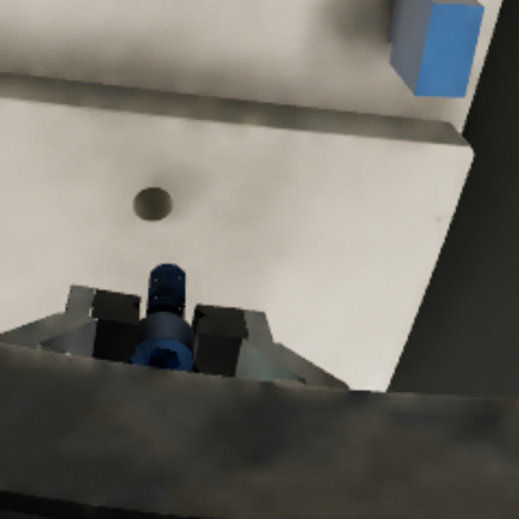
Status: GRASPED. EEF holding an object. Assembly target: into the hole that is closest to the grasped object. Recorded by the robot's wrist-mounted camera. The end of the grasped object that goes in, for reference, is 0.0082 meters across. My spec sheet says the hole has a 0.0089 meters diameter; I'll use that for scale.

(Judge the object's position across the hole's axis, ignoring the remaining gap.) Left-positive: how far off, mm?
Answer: -1 mm
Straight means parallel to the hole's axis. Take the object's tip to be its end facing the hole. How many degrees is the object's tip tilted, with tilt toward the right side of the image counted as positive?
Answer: 8°
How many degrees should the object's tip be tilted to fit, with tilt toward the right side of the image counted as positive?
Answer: -8°
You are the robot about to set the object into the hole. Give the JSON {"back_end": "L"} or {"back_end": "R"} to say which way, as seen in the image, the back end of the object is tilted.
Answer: {"back_end": "L"}
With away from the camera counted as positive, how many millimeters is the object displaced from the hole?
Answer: 11 mm
